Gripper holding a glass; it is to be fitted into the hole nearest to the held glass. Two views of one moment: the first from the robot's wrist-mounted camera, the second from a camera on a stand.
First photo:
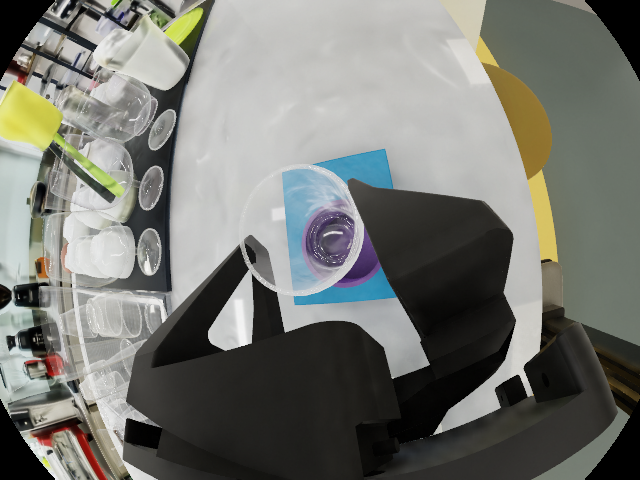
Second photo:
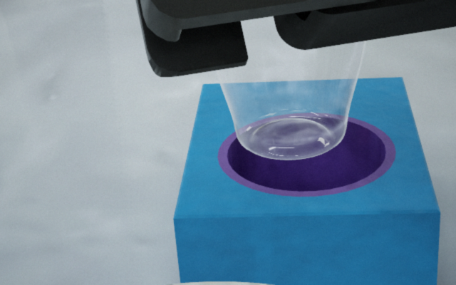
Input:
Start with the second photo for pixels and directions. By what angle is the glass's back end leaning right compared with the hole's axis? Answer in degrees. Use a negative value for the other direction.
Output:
0
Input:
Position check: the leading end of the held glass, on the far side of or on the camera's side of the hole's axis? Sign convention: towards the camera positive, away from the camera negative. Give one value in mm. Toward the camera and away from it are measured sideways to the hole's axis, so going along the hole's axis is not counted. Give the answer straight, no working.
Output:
-2.6
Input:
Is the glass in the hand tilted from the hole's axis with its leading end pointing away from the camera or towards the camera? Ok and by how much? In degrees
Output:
1° towards
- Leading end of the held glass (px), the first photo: (334, 239)
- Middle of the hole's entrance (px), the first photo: (342, 243)
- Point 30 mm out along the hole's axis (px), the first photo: (328, 239)
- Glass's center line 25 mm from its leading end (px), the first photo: (320, 235)
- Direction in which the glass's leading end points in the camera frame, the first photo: [0.33, 0.08, 0.94]
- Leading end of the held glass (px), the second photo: (291, 139)
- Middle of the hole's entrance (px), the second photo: (305, 151)
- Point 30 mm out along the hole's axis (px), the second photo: (303, 61)
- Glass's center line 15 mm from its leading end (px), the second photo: (289, 95)
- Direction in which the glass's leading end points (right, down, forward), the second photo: [0.07, 0.89, 0.45]
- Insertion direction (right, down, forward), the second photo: [0.07, 0.89, 0.46]
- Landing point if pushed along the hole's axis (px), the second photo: (291, 147)
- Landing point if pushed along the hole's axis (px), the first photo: (335, 240)
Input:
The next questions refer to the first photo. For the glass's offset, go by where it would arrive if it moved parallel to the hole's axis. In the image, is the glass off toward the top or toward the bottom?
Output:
Top
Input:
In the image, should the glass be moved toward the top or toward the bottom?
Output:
Bottom
